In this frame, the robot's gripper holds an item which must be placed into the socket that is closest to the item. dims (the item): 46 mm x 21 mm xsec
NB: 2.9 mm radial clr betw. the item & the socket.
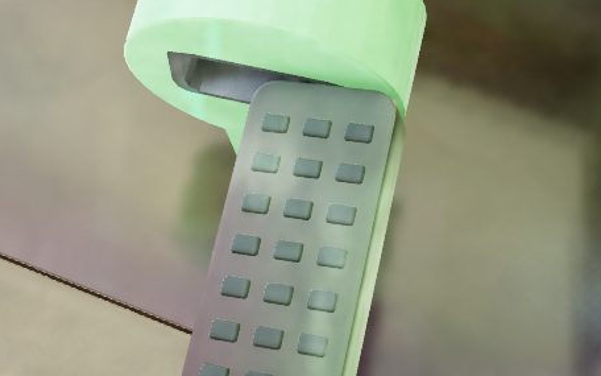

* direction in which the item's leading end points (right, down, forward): [0.24, -0.89, 0.40]
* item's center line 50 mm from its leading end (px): (298, 249)
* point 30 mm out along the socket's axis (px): (239, 175)
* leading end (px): (333, 96)
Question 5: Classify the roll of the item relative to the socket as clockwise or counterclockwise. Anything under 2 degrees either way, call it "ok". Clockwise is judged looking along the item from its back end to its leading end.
counterclockwise
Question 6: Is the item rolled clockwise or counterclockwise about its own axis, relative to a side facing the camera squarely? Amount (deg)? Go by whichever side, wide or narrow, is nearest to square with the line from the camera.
counterclockwise, 17 degrees
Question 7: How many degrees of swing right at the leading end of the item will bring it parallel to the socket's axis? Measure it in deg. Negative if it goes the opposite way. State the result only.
1
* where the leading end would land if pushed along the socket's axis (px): (335, 91)
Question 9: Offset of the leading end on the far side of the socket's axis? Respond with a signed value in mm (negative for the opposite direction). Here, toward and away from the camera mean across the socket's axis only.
-11.5
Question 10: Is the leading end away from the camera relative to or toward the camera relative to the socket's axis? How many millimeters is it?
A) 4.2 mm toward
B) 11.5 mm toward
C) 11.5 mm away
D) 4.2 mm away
B
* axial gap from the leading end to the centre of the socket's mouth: 1.7 mm
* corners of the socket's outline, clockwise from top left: (179, 54), (343, 88), (342, 121), (186, 88)
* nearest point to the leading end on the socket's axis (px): (261, 93)
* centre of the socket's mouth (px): (262, 88)
